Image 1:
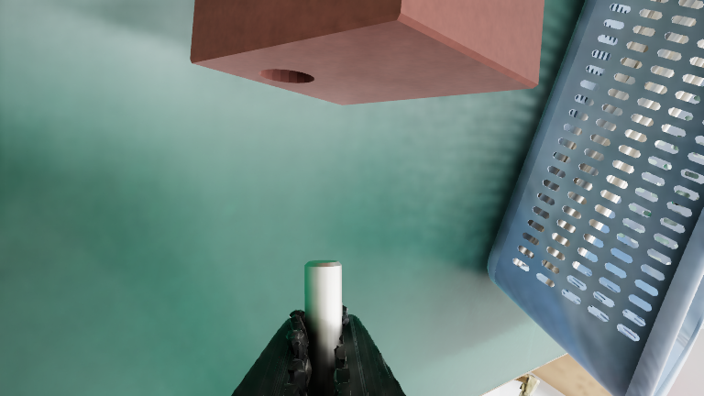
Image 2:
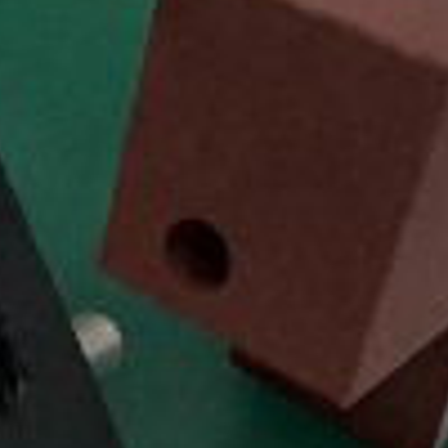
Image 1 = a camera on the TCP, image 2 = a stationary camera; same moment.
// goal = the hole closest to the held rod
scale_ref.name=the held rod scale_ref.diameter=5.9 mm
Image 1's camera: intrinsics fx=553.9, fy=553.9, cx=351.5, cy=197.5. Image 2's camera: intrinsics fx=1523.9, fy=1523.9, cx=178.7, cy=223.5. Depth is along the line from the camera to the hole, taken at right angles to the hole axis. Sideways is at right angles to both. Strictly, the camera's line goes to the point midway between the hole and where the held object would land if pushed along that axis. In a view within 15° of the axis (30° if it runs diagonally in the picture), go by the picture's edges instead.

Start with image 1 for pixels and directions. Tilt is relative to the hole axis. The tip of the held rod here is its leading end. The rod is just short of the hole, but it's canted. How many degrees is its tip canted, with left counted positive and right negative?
+5°

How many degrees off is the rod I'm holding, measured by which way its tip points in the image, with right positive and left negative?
-5°

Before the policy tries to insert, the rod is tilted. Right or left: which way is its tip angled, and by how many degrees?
Left, 5 degrees

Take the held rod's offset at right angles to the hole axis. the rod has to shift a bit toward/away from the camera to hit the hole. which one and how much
toward, 1.6 mm

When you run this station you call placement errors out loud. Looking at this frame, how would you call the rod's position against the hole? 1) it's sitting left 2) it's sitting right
2

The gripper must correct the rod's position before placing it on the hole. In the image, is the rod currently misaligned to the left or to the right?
To the right

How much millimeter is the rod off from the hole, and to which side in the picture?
8.1 mm to the right
